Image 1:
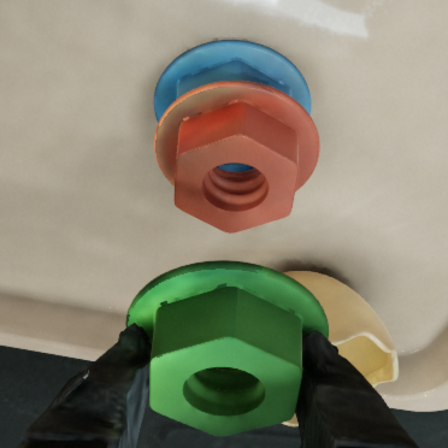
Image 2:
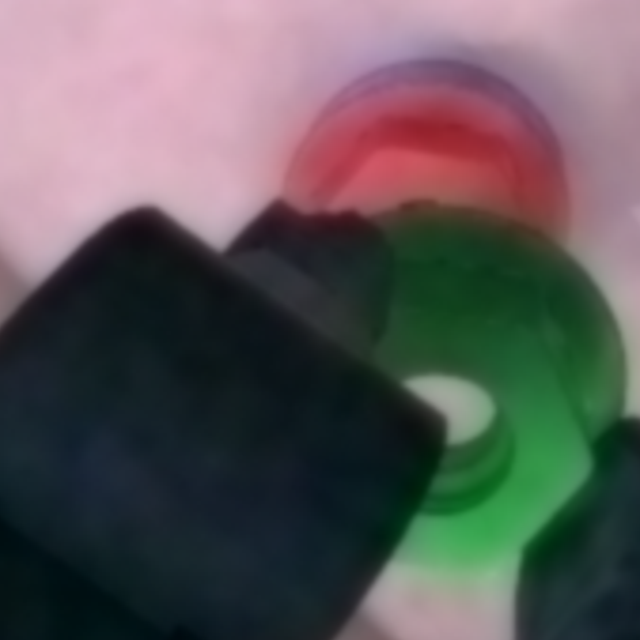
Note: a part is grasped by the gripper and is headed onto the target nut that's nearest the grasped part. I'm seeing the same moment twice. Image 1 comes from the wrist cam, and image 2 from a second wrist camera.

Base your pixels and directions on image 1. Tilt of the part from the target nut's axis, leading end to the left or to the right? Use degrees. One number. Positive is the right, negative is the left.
0
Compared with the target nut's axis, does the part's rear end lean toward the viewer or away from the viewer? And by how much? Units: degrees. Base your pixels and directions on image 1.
Toward, 1°
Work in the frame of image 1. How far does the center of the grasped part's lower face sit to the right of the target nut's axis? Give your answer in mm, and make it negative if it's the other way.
-0.3
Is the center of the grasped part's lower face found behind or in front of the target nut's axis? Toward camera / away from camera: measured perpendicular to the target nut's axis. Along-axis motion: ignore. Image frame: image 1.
Behind
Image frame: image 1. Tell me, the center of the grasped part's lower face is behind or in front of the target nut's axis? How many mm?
Behind, 2.1 mm
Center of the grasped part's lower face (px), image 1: (227, 326)
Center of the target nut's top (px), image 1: (234, 188)
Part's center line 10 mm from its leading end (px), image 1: (224, 375)
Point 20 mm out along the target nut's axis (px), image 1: (231, 264)
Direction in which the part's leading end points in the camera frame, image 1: [0.04, -0.64, 0.77]
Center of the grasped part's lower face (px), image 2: (437, 374)
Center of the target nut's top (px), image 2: (424, 255)
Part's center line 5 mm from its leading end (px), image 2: (437, 400)
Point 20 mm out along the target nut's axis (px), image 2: (422, 332)
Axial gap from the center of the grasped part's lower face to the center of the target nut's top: 32.3 mm
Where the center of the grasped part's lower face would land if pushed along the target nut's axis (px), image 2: (437, 243)
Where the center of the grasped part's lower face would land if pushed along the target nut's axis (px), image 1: (233, 196)
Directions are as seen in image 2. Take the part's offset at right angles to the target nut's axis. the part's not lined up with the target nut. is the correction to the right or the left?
to the left
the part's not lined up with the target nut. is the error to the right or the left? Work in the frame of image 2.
to the right
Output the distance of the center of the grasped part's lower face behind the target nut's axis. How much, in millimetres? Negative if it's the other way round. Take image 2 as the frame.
-1.6
